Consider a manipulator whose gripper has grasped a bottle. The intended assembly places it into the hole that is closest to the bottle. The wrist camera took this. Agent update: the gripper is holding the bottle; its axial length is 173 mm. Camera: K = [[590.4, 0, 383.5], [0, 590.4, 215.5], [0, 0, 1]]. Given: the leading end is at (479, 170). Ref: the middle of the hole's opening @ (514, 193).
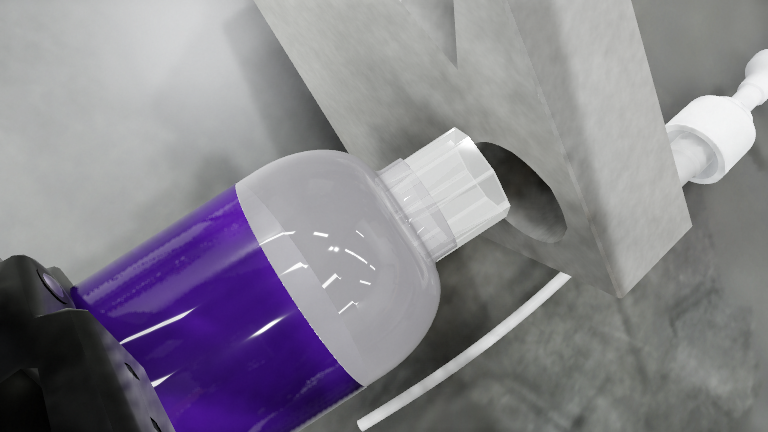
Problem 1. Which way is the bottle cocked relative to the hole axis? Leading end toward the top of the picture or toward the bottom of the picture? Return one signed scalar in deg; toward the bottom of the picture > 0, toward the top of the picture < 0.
9
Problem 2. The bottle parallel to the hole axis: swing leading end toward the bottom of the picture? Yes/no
No
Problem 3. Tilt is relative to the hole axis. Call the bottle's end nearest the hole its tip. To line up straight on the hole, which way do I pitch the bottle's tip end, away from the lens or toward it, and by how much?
Away from the lens, 11°
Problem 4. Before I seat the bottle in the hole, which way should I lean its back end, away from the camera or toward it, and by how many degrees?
Toward the camera, by 11 degrees.
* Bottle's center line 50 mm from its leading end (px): (269, 306)
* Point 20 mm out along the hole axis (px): (444, 256)
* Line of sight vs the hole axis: 65°
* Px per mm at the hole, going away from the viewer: 2.1
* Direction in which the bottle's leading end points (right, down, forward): [0.84, -0.54, 0.04]
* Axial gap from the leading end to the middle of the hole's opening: 3.0 mm
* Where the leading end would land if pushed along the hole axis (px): (489, 161)
